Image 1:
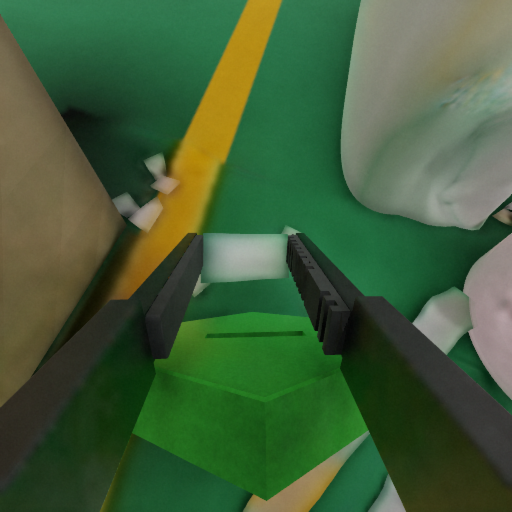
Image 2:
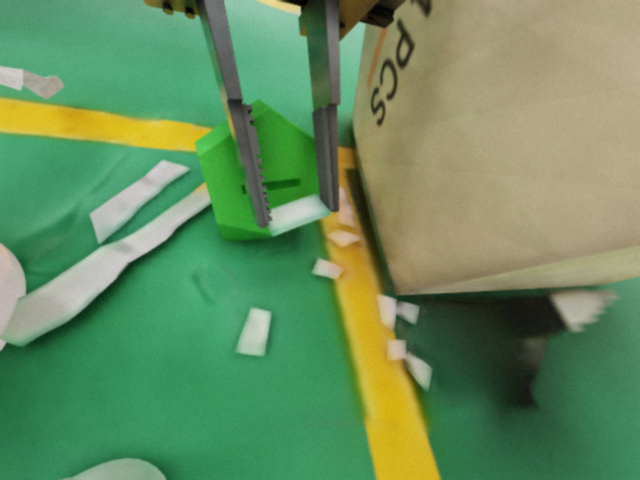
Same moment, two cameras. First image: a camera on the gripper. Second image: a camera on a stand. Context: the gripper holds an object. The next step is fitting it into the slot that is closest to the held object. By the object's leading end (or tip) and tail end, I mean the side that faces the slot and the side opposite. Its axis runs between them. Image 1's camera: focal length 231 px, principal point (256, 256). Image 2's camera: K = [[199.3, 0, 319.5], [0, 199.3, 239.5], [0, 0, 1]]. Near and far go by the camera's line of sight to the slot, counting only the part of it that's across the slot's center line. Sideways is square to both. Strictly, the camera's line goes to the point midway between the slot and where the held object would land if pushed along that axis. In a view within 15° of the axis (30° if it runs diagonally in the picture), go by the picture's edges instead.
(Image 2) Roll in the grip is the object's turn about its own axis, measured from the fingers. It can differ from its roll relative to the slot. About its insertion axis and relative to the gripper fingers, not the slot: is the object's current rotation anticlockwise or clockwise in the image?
anticlockwise
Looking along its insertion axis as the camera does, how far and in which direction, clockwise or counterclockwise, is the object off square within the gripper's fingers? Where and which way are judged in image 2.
It's 9.0° counterclockwise off square in the fingers.
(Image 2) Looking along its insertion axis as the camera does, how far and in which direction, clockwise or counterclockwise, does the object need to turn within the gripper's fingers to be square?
It needs to turn 9.0° clockwise in the fingers.
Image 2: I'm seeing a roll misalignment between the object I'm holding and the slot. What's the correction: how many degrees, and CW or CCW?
9.4° CW
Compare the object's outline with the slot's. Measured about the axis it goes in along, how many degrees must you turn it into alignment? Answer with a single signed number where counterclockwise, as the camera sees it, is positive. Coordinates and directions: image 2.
-9.4 degrees
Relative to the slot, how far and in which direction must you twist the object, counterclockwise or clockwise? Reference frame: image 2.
Twist it 9.4° clockwise.
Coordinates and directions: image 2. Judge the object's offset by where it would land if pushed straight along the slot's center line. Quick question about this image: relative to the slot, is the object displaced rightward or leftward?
It's displaced rightward.
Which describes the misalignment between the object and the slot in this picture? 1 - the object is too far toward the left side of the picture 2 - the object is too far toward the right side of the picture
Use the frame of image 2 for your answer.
2
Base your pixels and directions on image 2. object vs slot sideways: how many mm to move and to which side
2.2 mm, left
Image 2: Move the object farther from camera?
No
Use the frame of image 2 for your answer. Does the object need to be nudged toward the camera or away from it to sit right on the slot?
Toward it
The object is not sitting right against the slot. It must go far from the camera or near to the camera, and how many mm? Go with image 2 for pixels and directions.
Near to the camera, by 3.6 mm.
